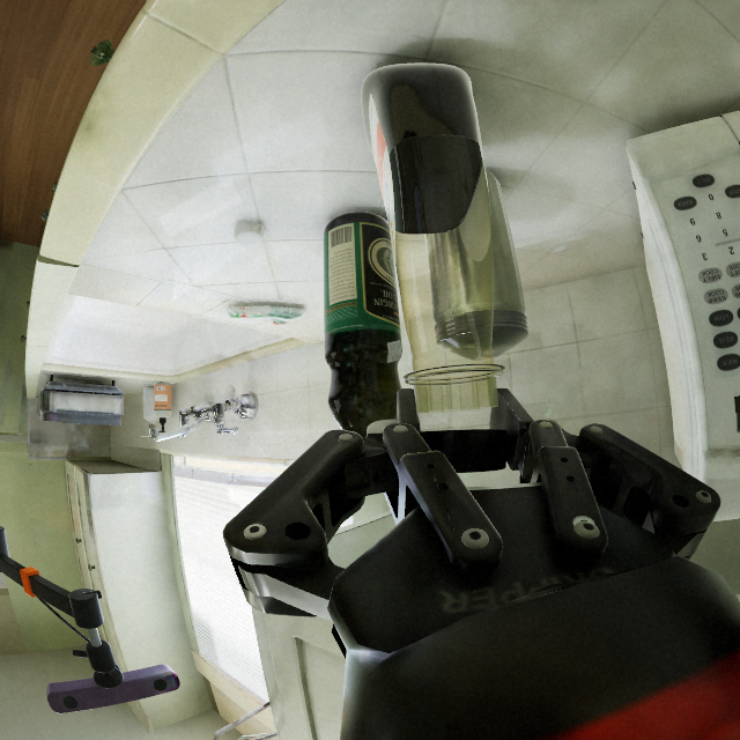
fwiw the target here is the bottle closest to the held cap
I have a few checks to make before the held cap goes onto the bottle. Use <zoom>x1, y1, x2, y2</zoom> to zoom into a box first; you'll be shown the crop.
<zoom>380, 350, 550, 520</zoom>
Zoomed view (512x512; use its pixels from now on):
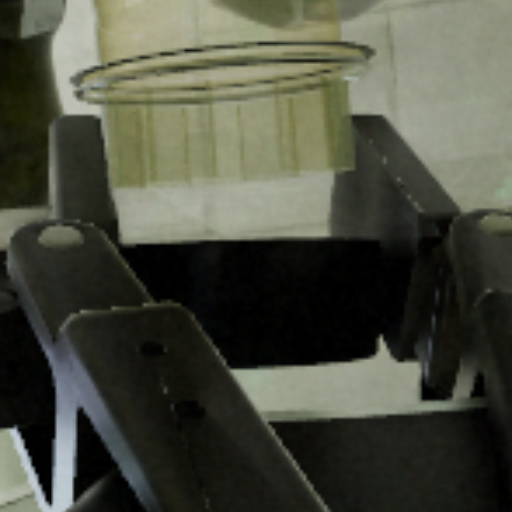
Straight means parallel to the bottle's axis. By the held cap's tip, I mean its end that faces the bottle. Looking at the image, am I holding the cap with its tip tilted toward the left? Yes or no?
No
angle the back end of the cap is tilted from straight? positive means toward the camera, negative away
+4°
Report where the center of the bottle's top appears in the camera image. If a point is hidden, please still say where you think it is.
(231, 180)
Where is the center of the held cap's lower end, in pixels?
(235, 246)
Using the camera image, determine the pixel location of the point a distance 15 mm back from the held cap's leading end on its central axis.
(236, 353)
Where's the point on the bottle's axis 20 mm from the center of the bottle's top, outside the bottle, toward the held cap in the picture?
(240, 322)
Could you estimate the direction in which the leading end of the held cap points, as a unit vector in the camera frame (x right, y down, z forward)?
[0.01, -0.98, 0.22]
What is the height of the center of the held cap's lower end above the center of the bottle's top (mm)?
9 mm
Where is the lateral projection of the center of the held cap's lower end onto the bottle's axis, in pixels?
(235, 246)
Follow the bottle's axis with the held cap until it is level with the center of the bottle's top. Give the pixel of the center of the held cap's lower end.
(231, 180)
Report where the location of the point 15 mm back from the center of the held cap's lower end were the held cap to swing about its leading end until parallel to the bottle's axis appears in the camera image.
(242, 352)
